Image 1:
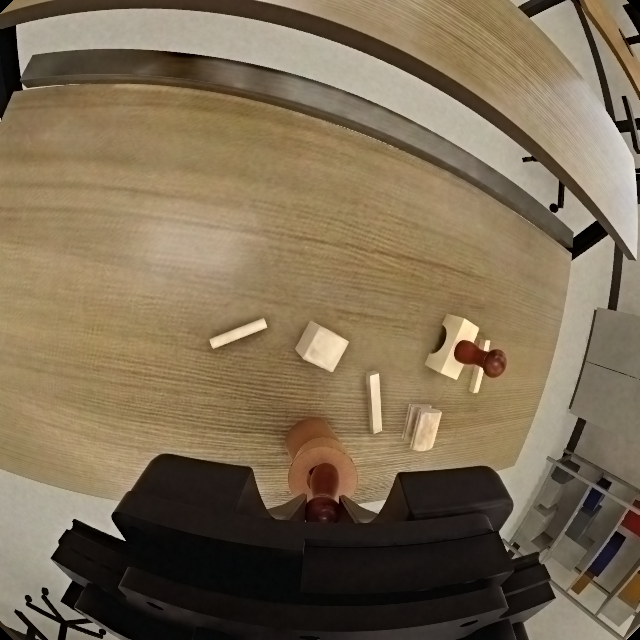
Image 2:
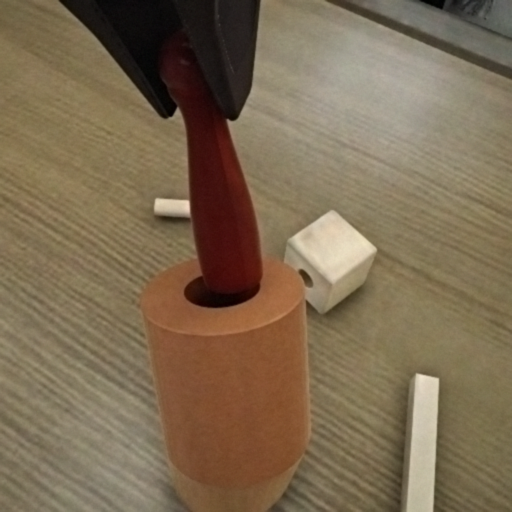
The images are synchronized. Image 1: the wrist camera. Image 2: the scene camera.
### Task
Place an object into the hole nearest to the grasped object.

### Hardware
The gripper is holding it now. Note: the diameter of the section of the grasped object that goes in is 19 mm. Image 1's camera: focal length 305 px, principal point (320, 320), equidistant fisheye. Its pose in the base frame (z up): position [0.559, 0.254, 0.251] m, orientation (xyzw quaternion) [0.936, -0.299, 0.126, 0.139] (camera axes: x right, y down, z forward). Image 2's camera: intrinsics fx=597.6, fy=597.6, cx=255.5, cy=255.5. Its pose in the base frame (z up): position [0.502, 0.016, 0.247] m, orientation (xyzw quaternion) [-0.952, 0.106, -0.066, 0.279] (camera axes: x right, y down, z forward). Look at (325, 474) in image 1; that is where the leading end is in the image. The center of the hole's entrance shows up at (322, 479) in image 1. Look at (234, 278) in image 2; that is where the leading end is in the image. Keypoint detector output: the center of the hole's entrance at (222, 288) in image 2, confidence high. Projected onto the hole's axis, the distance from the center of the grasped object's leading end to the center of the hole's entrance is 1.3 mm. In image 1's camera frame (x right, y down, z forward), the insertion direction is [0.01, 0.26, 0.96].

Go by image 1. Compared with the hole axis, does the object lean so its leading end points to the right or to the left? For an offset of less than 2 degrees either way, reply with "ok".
ok
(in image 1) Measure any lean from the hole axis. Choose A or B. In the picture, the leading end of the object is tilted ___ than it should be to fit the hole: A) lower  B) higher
B
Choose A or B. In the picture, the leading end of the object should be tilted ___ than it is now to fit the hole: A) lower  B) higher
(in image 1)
A
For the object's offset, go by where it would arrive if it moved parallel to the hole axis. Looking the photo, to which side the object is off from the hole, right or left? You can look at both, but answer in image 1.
Right
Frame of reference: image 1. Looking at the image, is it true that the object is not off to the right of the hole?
No
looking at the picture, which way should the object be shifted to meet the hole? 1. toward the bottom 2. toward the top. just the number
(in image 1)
1
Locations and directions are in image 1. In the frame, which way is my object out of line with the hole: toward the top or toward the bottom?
top
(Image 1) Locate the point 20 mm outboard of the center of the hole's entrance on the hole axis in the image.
(322, 487)
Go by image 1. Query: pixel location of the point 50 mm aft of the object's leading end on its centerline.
(323, 503)
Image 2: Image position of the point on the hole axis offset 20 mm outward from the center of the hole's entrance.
(215, 225)
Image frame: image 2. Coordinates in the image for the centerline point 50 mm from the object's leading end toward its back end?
(204, 115)
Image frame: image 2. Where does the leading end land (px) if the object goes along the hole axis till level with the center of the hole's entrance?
(234, 282)
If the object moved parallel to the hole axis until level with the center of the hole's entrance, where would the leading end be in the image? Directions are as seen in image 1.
(325, 473)
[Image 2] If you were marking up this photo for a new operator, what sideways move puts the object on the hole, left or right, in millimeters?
Left, 4 mm
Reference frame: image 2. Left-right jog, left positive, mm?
4 mm
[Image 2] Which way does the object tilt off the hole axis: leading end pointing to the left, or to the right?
right
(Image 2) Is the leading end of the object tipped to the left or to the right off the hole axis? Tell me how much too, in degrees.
right, 4 degrees
